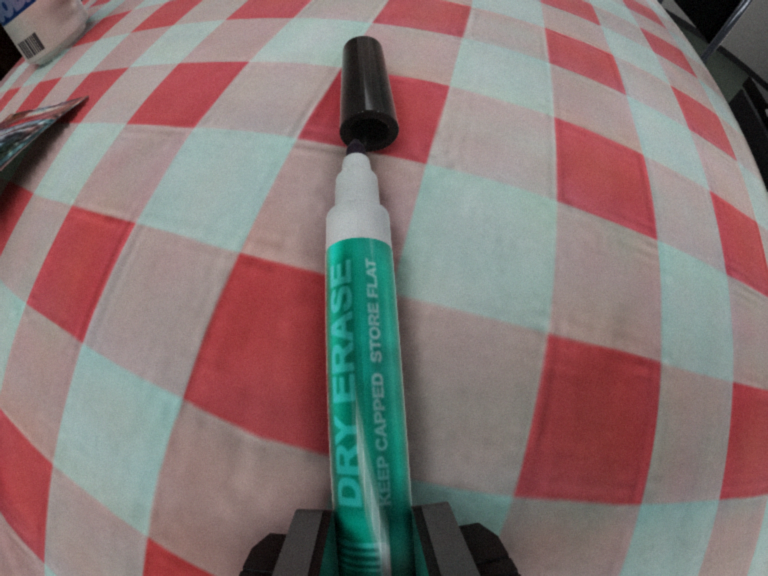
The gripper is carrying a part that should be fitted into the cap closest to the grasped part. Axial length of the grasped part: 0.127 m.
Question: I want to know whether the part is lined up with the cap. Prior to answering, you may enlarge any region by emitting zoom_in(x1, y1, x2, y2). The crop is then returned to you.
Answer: zoom_in(280, 70, 430, 220)
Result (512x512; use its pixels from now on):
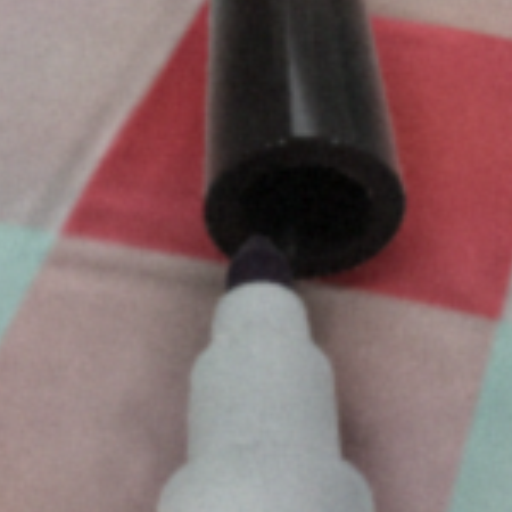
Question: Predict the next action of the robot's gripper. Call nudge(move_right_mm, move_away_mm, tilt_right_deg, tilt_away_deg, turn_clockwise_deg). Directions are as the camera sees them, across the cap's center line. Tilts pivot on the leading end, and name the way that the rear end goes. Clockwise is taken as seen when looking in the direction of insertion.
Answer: nudge(3.9, -1.6, 1, 3, 0)
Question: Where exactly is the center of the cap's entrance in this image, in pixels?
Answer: [305, 214]
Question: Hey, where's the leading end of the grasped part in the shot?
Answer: [258, 239]
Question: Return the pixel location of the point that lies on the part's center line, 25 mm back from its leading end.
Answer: [264, 487]
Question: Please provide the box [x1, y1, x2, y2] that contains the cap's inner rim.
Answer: [237, 166, 372, 260]
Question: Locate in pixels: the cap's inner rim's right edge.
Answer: [373, 211]
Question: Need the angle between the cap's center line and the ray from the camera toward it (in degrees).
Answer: 45°
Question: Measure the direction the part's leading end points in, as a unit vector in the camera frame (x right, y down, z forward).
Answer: [-0.06, -0.92, 0.38]
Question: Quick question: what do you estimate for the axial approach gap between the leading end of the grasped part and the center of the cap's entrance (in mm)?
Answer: 1.0 mm
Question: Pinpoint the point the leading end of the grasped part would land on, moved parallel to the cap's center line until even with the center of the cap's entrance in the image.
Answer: [257, 231]
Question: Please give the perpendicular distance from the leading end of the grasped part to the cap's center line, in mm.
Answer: 4.2 mm
